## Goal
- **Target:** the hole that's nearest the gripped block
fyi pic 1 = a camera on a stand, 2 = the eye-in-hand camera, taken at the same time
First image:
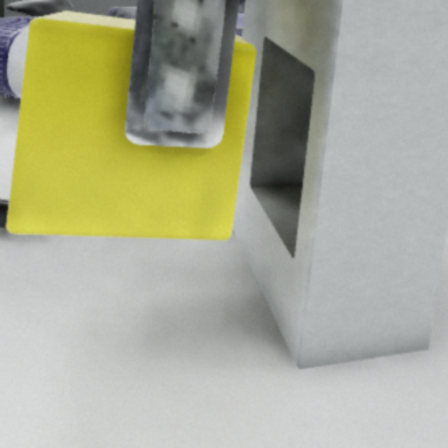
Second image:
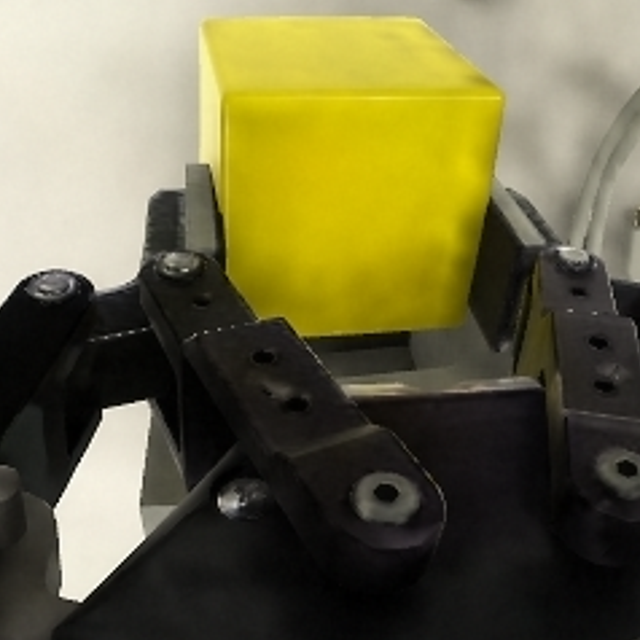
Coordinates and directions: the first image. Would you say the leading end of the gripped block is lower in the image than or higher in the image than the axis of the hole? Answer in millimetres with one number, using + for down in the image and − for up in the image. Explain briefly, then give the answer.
Leading end at (234, 125), hole at (277, 137)
Gap along the axis ≈ 12.9 mm
Pushed straight in, it lands at (279, 125)
Its miss has a component of 11.7 px up in the image
Scale that way ≈ 3.51 px/mm
Offset = 11.7 / 3.51 = 3.3 mm
So: -3.3

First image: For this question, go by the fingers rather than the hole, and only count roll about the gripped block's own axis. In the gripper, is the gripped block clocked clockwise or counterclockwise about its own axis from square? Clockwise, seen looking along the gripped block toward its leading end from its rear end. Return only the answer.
Counterclockwise

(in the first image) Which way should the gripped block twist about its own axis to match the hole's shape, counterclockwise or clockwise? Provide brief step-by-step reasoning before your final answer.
Across its leading end, its midline runs from (222, 210) to (245, 38)
Matched to the hole, that would run from (221, 207) to (246, 39)
So it's rolled about 6° counterclockwise
So: Clockwise

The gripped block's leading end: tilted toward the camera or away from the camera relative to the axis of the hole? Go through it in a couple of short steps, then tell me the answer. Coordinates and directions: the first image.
If it were straight, the gripped block would be seen about 77° from end-on
It's seen about 83° from end-on
Its rear end leans 83 - 77 = 6° away from the camera, so its leading end points toward the camera
So: Toward

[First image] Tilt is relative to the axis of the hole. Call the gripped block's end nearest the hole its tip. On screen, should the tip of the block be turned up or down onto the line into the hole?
up

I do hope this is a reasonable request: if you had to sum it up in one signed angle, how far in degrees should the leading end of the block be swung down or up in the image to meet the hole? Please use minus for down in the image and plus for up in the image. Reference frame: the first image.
+5°
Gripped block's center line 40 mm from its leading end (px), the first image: (78, 111)
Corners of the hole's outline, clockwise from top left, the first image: (264, 35), (315, 71), (294, 261), (249, 186)
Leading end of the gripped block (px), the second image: (322, 270)
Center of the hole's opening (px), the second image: (322, 312)
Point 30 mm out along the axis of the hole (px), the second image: (317, 192)
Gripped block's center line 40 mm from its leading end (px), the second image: (336, 96)
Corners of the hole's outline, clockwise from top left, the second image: (212, 267), (411, 249), (457, 365), (208, 388)
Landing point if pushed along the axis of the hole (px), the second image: (323, 320)
